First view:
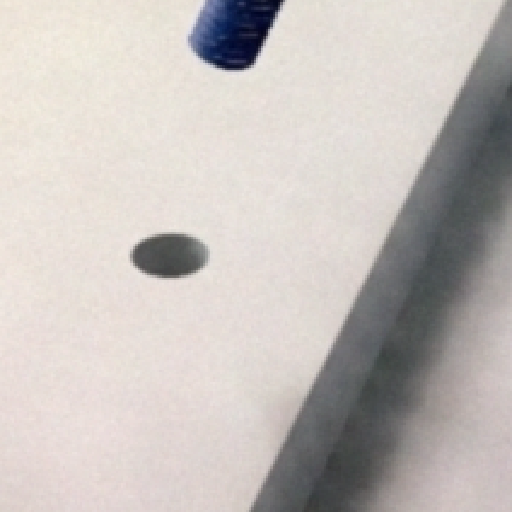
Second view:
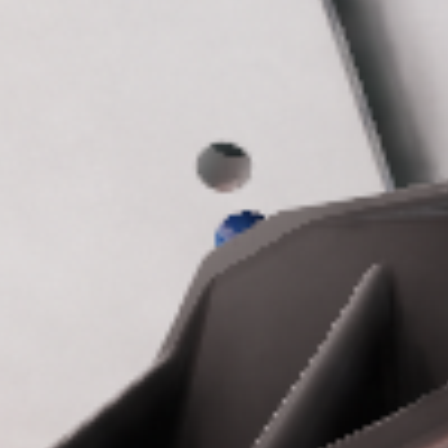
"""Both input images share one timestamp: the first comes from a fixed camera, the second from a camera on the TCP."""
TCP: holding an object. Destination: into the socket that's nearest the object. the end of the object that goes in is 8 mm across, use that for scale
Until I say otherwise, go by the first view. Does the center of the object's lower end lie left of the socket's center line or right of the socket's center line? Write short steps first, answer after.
Leading end at (221, 50), socket at (170, 255)
Gap along the axis ≈ 28.2 mm
Pushed straight in, it lands at (227, 256)
Its miss has a component of 56.2 px right
Scale that way ≈ 8.57 px/mm
Offset = 56.2 / 8.57 = 6.6 mm
Answer: right
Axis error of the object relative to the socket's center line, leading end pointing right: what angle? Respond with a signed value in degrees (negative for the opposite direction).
-22
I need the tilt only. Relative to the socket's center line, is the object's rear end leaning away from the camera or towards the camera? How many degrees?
towards, 2°
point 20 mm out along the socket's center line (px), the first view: (165, 110)
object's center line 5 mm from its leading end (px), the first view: (237, 16)
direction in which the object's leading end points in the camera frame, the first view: [-0.35, 0.78, 0.52]
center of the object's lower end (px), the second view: (243, 237)
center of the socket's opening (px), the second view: (224, 167)
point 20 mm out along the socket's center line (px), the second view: (209, 228)
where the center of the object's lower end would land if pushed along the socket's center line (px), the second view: (259, 149)
